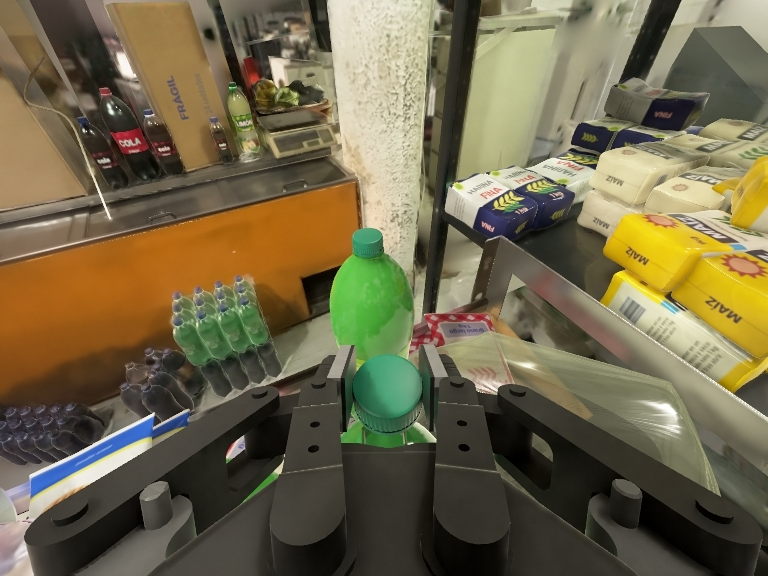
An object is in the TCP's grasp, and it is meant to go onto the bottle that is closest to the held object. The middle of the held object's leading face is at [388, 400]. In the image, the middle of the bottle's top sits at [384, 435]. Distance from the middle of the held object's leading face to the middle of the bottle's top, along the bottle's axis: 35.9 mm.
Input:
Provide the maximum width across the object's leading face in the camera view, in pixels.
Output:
68 px
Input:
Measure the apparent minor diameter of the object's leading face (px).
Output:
65 px
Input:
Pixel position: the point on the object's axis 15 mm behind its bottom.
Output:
[387, 384]
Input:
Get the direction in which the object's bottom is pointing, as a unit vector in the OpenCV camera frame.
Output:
[0.02, 0.71, 0.71]
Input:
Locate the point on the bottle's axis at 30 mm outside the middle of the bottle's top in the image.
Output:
[382, 407]
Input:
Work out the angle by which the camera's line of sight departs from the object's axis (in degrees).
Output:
26 degrees
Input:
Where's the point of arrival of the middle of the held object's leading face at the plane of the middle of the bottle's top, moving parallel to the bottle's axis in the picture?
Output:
[389, 435]
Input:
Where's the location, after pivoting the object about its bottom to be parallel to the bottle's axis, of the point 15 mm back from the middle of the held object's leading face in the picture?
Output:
[387, 382]
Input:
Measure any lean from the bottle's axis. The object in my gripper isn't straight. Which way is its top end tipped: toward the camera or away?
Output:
Toward the camera.
